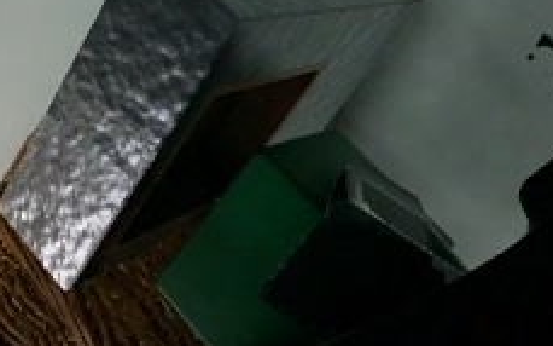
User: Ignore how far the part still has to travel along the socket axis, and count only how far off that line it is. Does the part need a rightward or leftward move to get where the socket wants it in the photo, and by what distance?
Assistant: Rightward, 3.8 mm
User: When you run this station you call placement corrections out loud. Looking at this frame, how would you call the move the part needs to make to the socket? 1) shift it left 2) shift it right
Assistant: 2
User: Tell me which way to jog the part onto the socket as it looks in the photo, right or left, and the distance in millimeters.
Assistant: Right, 3.8 millimeters
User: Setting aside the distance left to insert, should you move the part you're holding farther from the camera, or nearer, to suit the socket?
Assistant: Nearer
